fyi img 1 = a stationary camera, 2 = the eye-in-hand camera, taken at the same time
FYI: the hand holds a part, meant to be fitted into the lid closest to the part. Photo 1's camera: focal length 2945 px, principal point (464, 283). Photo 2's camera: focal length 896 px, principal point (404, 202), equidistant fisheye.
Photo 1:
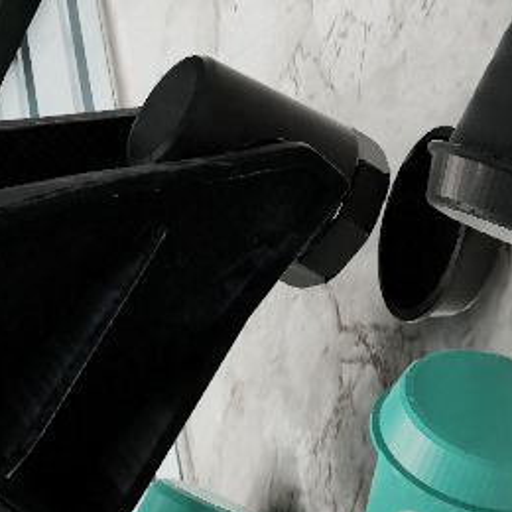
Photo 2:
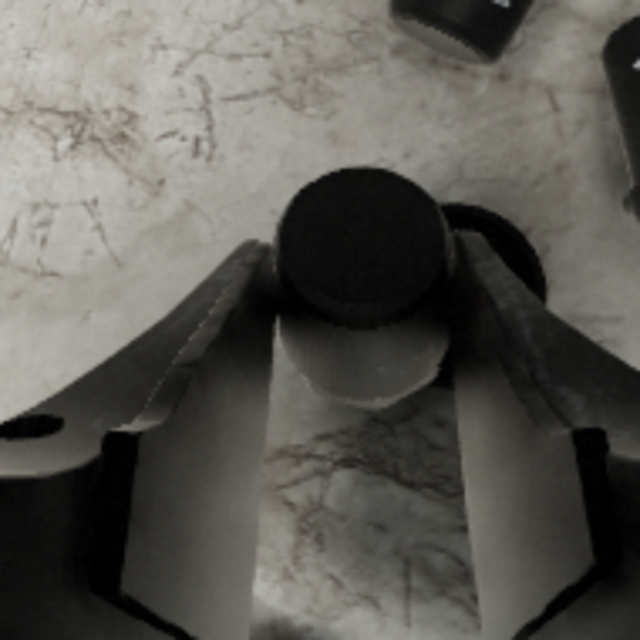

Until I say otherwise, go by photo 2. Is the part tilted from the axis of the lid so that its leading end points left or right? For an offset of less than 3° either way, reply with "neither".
neither

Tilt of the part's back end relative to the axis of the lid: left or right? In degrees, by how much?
1° left

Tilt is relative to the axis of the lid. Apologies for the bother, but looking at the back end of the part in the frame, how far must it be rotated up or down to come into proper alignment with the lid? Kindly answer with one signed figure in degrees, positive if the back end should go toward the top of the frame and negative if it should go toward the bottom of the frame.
-16°

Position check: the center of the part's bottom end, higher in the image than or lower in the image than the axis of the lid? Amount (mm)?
6.8 mm lower

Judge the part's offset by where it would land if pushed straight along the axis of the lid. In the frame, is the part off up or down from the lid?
down

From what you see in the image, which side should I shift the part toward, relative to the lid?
The right

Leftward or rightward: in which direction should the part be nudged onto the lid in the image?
Rightward
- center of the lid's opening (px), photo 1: (422, 222)
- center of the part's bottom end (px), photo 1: (339, 217)
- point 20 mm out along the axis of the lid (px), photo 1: (323, 198)
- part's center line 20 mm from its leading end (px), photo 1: (255, 166)
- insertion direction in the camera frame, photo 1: [0.87, 0.21, 0.44]
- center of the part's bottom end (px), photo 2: (366, 328)
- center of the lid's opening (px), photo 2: (455, 295)
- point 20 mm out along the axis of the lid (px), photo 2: (467, 286)
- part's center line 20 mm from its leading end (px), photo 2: (364, 290)
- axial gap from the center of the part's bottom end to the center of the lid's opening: 8.1 mm
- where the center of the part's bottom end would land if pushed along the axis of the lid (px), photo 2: (366, 330)
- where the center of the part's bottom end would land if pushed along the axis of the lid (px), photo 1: (378, 227)

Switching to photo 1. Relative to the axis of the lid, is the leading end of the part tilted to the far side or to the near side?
far side

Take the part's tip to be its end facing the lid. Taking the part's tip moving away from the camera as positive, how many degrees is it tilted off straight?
3°
